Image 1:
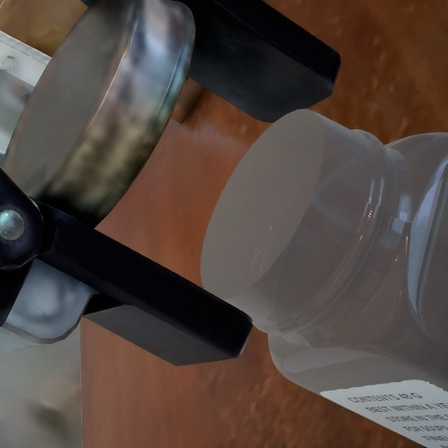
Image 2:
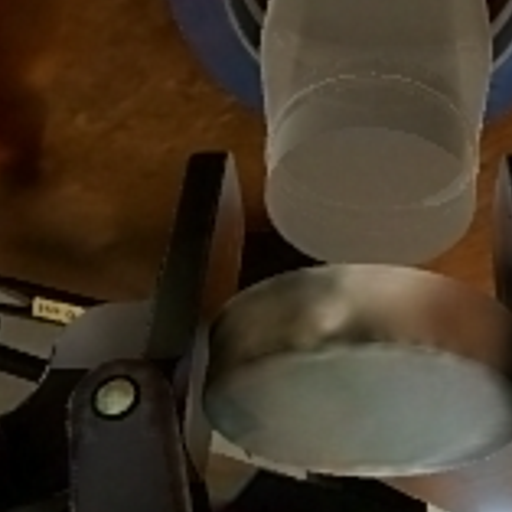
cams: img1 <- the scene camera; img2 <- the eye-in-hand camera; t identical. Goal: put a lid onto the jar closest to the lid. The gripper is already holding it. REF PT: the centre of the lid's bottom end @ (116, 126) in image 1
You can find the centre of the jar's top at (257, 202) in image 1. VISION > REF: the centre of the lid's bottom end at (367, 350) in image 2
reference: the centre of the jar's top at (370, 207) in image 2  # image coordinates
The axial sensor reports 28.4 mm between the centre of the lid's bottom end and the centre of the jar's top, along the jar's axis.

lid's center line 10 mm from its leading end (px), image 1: (65, 97)
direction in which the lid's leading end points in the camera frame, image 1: [0.84, 0.44, 0.31]
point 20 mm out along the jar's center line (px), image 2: (366, 303)
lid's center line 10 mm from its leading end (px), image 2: (364, 417)
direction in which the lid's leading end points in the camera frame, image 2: [0.02, -0.75, 0.66]
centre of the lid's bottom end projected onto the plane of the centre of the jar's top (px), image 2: (373, 205)
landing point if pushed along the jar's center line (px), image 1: (257, 200)

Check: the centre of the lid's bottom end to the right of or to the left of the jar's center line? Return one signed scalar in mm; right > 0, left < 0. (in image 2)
0

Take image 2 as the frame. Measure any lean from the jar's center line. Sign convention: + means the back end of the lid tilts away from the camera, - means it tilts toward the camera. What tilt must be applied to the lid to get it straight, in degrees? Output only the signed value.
-3.8

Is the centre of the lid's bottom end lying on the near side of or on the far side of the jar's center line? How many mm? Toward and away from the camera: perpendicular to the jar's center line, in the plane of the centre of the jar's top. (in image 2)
0 mm
